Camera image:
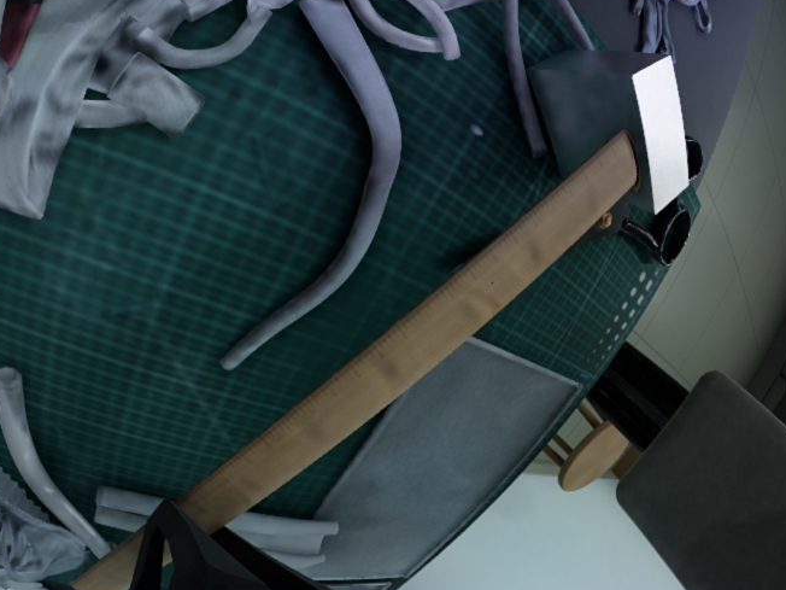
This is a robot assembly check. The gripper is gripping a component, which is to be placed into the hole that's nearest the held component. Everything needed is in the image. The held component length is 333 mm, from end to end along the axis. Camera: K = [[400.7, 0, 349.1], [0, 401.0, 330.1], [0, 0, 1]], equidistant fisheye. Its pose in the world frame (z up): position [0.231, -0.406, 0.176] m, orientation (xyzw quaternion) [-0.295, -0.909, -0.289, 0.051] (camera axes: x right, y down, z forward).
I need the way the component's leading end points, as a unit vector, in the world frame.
[-1.00, -0.07, -0.05]

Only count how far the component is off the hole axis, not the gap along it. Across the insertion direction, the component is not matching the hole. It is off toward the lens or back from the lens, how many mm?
Toward the lens, 11.1 mm.

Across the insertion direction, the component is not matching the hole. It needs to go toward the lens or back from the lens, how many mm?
Back from the lens, 11.1 mm.

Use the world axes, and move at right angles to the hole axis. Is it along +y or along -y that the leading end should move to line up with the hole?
+y

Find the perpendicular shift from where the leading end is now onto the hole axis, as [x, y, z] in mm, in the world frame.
[0.0, 8.8, -7.3]

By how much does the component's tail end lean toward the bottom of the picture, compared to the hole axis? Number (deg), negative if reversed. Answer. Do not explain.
5

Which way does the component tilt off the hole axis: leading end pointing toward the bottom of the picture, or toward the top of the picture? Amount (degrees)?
Up, 5 degrees

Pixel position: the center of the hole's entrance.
(634, 162)

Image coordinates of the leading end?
(631, 157)

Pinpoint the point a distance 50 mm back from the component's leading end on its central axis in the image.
(560, 223)

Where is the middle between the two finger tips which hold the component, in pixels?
(186, 522)

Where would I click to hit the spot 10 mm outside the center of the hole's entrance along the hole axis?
(622, 171)

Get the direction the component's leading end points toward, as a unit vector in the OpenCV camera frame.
[0.77, -0.64, -0.08]

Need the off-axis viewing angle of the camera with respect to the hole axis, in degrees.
47 degrees

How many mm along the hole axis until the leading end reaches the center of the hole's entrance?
10.1 mm

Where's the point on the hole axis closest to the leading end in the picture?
(622, 171)

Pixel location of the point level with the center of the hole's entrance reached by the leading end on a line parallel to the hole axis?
(643, 148)

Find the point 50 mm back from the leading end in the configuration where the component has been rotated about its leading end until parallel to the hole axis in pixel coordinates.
(553, 213)
